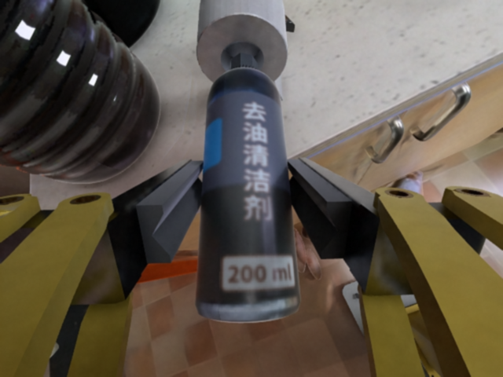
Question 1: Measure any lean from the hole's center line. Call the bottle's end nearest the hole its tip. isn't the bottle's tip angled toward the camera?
no

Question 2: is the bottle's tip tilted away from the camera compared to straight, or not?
yes

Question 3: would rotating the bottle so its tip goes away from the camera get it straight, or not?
no
